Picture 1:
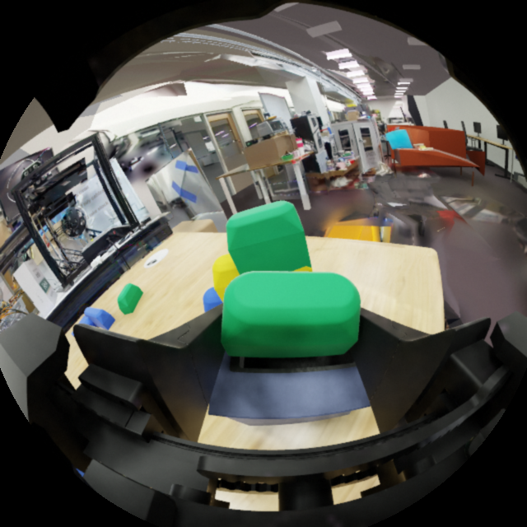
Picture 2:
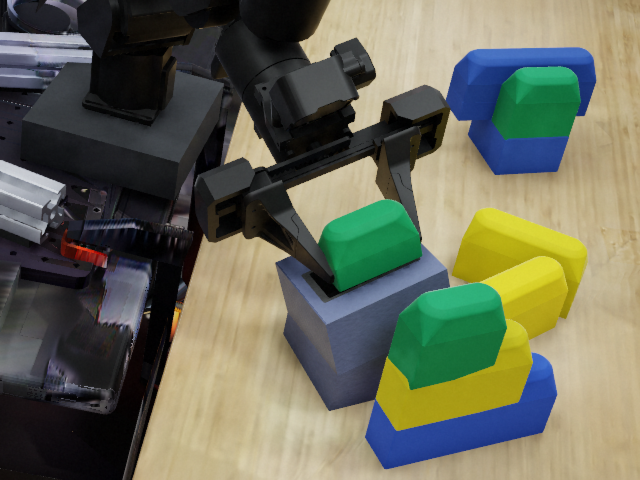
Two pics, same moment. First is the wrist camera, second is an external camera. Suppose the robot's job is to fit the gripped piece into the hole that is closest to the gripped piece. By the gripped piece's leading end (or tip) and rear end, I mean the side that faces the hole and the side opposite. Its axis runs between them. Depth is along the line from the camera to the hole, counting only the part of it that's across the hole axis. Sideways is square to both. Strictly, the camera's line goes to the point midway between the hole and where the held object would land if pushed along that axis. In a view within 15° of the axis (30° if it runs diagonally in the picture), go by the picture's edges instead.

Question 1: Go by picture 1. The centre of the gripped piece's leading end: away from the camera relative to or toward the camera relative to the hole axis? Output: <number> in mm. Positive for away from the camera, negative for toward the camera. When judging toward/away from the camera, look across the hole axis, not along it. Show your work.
Picture 1: leading end at [287, 331], hole at [298, 340]
Picture 2: leading end at [371, 262], hole at [360, 267]
Let g be the gap along the axis, d the offset away from picture 1's camera, and s the offset to the right in picture 1
s ≈ -7.9 mm
In picture 1 it looks 2.9 mm out along the axis: 0.41 g + 0.91 d + 0.08 s = 2.9
In picture 2 it looks 1.5 mm out along the axis: 0.79 g - 0.62 d = 1.5
Solving: g = 3.7 mm, d = 2.2 mm
So: +2.2
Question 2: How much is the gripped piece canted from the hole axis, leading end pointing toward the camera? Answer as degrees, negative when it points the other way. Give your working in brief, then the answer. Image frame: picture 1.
Leading end at [287, 331]
30 mm back along its center line: [293, 302]
If it were straight, that would be at [294, 301]
The difference has a component of 1.3 px toward the camera
At about 1.87 px/mm, that's 1.3 / 1.87 = 0.7 mm
Its rear end leans asin(0.7 / 30) = 1° that way, so its leading end points away from the camera
So: -1
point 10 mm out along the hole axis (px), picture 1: [301, 333]
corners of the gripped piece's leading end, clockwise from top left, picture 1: [233, 306], [336, 306], [345, 354], [227, 355]
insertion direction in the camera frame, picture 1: [-0.01, 0.71, 0.70]
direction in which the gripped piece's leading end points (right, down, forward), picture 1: [0.01, 0.70, 0.72]
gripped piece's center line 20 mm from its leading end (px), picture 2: [366, 239]
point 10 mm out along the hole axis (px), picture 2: [358, 255]
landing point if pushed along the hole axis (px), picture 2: [372, 266]
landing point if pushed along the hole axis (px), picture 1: [286, 333]
